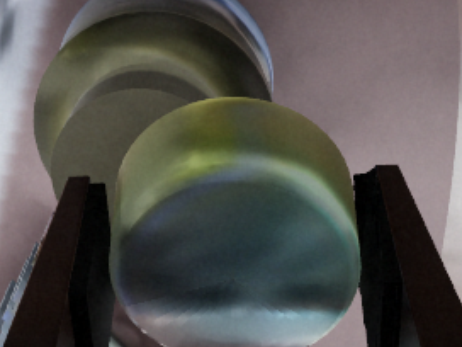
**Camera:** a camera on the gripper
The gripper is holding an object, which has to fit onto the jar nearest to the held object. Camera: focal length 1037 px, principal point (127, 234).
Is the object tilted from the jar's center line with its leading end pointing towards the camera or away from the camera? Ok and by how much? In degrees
14° towards
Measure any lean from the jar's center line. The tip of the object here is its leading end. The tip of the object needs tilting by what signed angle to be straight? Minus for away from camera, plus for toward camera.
-14°
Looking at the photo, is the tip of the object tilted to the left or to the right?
To the left.
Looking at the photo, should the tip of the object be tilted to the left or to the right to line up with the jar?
To the right.
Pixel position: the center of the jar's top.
(142, 177)
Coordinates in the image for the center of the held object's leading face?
(233, 203)
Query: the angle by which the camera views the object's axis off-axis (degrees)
37
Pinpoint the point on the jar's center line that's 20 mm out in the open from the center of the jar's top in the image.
(134, 215)
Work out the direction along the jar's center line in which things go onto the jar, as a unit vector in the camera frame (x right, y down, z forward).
[0.09, -0.41, 0.91]
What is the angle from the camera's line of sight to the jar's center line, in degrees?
22
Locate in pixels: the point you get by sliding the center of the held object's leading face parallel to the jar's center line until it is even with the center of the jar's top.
(233, 185)
